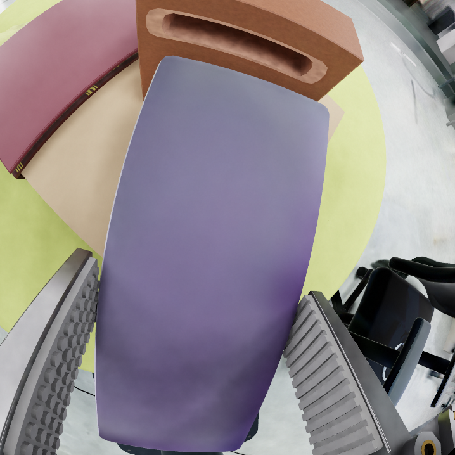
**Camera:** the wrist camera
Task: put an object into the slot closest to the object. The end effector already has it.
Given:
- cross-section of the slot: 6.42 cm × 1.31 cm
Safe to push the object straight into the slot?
Not yet. Swing the object's tail end 6° towards the camera, pivoting on its leading end. Shift the object 7.2 mm left. Then guide it straight in.

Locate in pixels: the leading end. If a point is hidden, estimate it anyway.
x=249, y=81

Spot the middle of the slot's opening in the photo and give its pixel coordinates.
x=238, y=42

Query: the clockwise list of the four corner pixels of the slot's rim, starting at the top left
x=163, y=11, x=316, y=61, x=301, y=78, x=161, y=35

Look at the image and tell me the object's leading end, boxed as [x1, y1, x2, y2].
[165, 53, 324, 113]

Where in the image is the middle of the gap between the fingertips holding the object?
x=200, y=296

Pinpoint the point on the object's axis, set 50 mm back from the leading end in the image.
x=219, y=221

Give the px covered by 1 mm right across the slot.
2.5

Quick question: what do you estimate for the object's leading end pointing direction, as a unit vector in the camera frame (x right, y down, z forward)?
[0.21, -0.98, 0.06]

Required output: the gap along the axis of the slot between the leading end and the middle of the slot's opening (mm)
21.4 mm

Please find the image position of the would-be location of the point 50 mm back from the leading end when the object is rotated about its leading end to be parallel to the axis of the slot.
x=222, y=220

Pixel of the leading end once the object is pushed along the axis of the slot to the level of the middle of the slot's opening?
x=256, y=46
